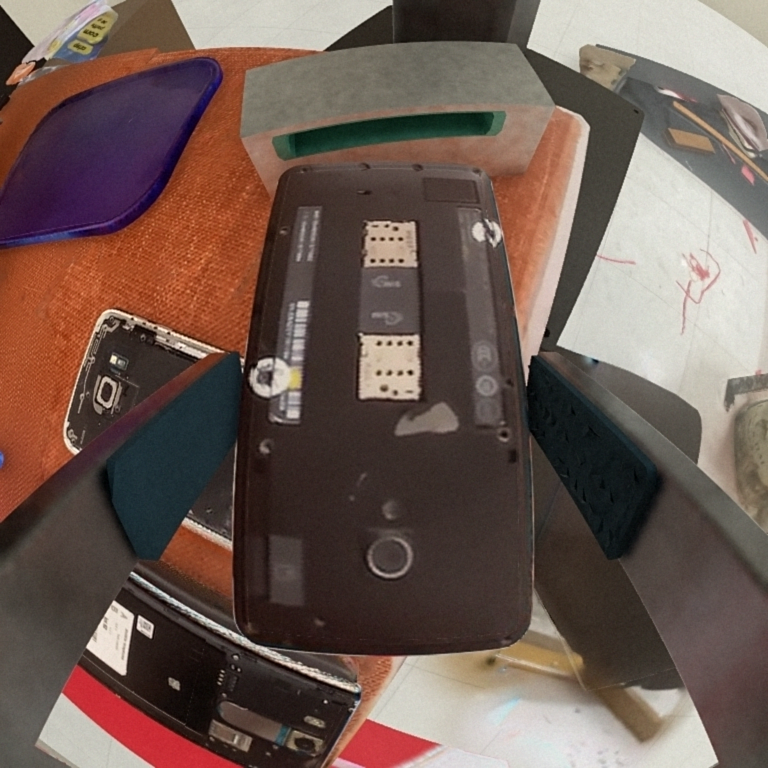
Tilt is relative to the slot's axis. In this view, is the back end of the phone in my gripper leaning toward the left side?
Yes

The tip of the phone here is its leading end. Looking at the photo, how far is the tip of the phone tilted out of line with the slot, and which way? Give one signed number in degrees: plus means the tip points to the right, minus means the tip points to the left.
7.4°

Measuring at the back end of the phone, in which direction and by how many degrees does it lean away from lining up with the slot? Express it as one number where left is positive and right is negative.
+7.4°

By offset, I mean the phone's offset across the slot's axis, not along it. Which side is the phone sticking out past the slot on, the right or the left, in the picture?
left

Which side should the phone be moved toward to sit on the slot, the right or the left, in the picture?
right

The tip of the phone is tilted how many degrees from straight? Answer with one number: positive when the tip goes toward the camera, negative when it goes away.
-10.4°

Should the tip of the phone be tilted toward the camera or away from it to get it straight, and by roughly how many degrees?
Toward the camera, 10.4°

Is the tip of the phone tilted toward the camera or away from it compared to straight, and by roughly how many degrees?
Away from the camera, 10.4°

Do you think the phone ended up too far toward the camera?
No

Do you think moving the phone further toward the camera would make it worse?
No

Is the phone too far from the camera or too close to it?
Too far from the camera, by 3.2 mm.

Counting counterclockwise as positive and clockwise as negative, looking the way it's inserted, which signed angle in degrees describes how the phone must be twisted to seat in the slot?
1.9°

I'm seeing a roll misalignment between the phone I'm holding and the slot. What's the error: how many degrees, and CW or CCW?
1.9° CW
